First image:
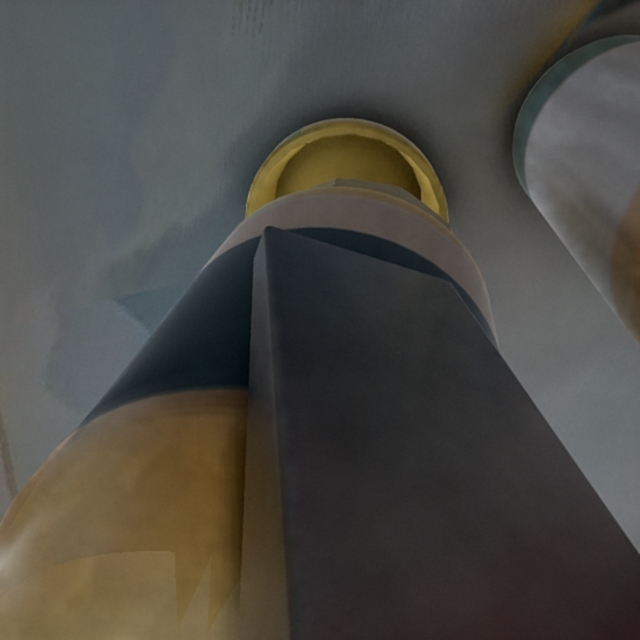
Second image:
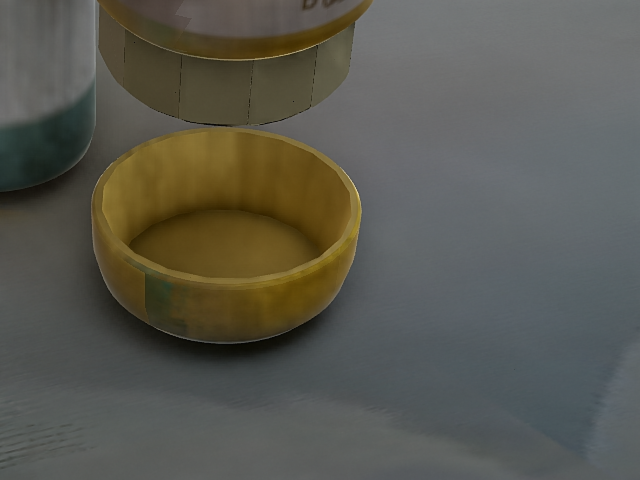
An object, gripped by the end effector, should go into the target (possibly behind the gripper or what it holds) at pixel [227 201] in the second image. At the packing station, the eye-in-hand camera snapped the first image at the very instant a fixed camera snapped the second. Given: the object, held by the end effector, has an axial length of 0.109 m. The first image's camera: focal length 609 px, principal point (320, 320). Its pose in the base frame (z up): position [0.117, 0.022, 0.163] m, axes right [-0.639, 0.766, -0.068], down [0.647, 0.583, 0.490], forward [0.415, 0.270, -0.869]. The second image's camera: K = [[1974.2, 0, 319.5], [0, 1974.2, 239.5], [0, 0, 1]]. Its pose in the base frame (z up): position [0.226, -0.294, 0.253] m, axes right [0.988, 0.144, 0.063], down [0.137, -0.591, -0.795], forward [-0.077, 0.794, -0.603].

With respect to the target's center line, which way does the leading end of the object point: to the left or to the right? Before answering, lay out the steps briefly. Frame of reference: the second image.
Leading end at (226, 51)
10 mm back along its center line: (229, 13)
If it were straight, that would be at (227, 11)
The difference has a component of 1.3 px to the right
At about 4.73 px/mm, that's 1.3 / 4.73 = 0.3 mm
Its back end leans asin(0.3 / 10) = 2° that way, so its leading end points to the left
Answer: Left

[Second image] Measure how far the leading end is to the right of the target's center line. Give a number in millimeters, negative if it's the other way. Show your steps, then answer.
Leading end at (226, 51), target at (227, 201)
Gap along the axis ≈ 37.7 mm
Pushed straight in, it lands at (220, 193)
Its miss has a component of 7.1 px to the left
Scale that way ≈ 4.43 px/mm
Offset = 7.1 / 4.43 = 1.6 mm
Answer: -1.6

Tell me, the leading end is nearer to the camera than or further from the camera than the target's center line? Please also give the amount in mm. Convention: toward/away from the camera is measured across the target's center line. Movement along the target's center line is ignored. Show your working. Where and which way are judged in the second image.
The second image: leading end at (226, 51), target at (227, 201)
The first image: leading end at (355, 285), target at (345, 229)
Let g be the gap along the axis, d the offset away from the second image's camera, and s the offset to the right in the second image
s ≈ -1.6 mm
In the second image it looks 32.3 mm out along the axis: 0.81 g + 0.59 d = 32.3
In the first image it looks 3.6 mm across the axis (right is positive): 0.89 d - 0.46 s = 3.6
Solving: g = 37.5 mm, d = 3.2 mm
Answer: Further, 3.2 mm

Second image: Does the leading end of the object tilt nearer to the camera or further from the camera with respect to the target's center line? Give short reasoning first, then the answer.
Leading end at (226, 51)
10 mm back along its center line: (229, 13)
If it were straight, that would be at (227, 11)
The difference has a component of 2.1 px nearer to the camera
At about 2.43 px/mm, that's 2.1 / 2.43 = 0.9 mm
Its back end leans asin(0.9 / 10) = 5° that way, so its leading end points further from the camera
Answer: Further
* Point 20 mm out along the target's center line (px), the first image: (343, 255)
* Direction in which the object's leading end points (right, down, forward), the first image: [0.16, -0.47, 0.87]
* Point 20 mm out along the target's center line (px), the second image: (230, 128)
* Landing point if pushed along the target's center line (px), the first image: (357, 230)
